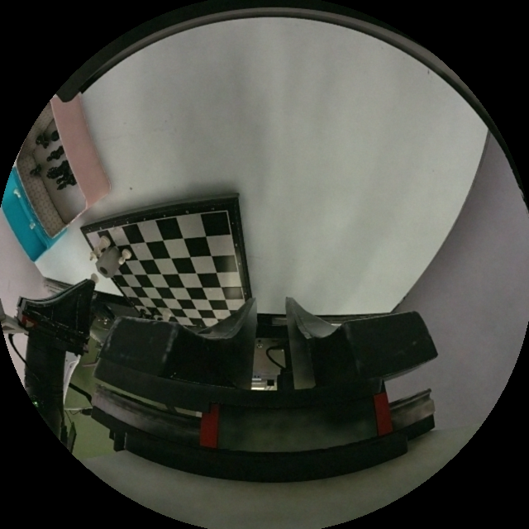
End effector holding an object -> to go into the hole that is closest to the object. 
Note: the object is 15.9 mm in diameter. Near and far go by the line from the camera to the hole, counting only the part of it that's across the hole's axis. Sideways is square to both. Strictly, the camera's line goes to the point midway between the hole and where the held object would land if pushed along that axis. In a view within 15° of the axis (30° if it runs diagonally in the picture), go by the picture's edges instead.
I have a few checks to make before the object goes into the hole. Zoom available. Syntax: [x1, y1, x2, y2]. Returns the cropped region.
[60, 220, 160, 320]
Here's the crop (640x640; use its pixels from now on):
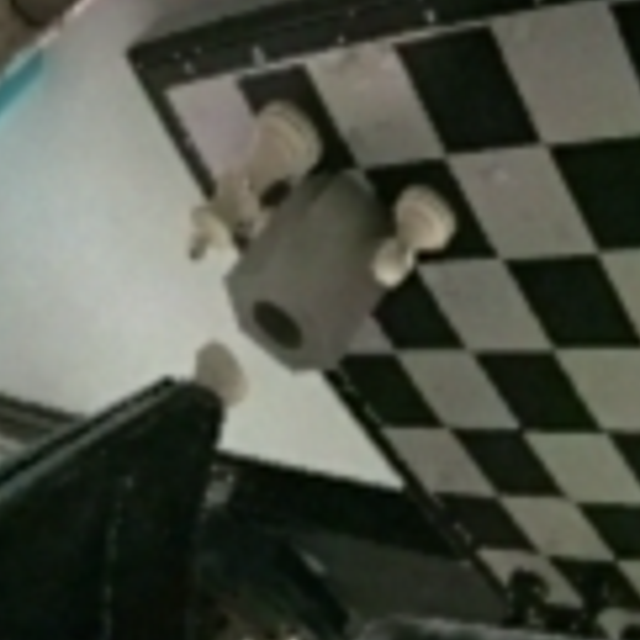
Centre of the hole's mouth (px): (277, 325)
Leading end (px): (227, 369)
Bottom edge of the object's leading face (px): (246, 397)
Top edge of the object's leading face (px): (209, 342)
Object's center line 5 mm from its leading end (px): (213, 380)
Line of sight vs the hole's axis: 63°
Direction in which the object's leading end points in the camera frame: [0.12, -0.45, 0.89]
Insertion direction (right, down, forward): [0.00, -0.67, 0.74]
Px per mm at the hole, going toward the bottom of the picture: 3.9
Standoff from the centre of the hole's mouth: 18.1 mm
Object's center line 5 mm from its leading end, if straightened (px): (217, 385)
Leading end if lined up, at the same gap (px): (240, 379)
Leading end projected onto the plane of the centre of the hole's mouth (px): (265, 315)
